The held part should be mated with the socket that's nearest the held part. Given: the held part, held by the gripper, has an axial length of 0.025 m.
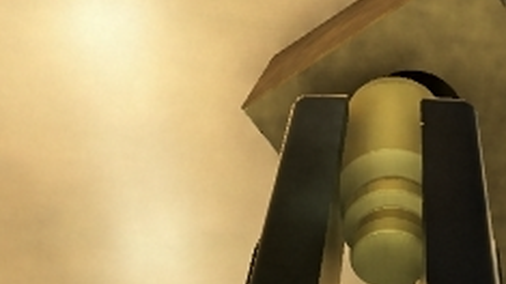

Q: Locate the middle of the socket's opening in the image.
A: (412, 121)
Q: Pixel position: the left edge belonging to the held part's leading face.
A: (344, 114)
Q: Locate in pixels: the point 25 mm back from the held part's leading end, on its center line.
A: (386, 257)
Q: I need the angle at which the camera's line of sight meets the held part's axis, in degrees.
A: 35.1°
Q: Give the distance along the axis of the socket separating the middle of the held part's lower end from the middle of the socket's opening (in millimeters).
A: 3 mm
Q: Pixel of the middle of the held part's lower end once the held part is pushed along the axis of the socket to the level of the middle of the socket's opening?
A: (394, 106)
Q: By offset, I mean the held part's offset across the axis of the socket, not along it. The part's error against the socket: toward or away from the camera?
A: Toward
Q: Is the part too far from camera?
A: No
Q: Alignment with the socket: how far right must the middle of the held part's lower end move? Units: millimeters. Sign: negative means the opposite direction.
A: 3
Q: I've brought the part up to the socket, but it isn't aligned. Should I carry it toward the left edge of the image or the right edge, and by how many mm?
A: The right edge, 3 mm
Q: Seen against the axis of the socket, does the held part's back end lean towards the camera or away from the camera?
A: away
